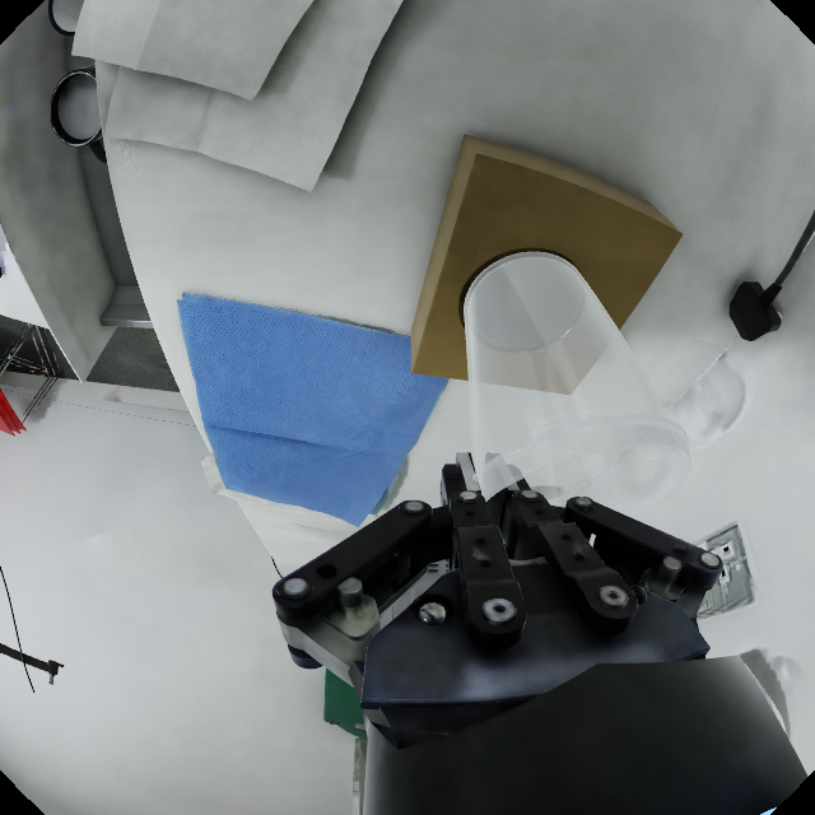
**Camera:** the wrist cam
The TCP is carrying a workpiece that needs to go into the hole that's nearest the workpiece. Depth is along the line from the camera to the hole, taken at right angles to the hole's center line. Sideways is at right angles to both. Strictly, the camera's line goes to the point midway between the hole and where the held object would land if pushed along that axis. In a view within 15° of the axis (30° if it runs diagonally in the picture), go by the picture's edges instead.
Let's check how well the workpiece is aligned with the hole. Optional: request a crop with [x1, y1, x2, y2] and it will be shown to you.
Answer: [380, 180, 730, 530]
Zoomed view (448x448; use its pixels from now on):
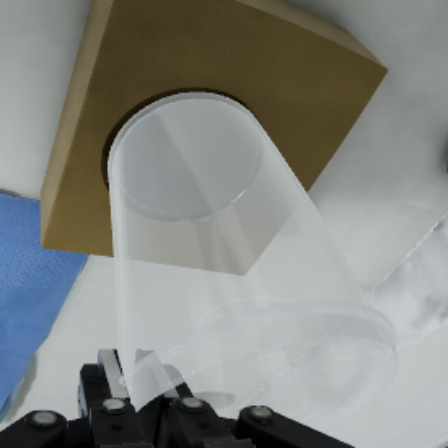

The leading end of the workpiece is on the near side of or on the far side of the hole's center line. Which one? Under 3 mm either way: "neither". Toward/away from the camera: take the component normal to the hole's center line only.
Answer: neither

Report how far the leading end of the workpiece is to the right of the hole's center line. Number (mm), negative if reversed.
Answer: 1

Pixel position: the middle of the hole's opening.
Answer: (185, 161)

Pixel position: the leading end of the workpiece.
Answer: (188, 161)

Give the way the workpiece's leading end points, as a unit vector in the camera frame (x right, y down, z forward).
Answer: [0.00, -0.80, 0.60]

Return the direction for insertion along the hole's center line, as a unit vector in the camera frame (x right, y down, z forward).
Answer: [0.00, -0.81, 0.59]

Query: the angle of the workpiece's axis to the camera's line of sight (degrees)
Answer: 40.6°

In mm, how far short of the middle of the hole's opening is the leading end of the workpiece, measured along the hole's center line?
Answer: 1 mm

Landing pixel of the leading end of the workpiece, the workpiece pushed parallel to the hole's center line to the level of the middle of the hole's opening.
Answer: (187, 159)
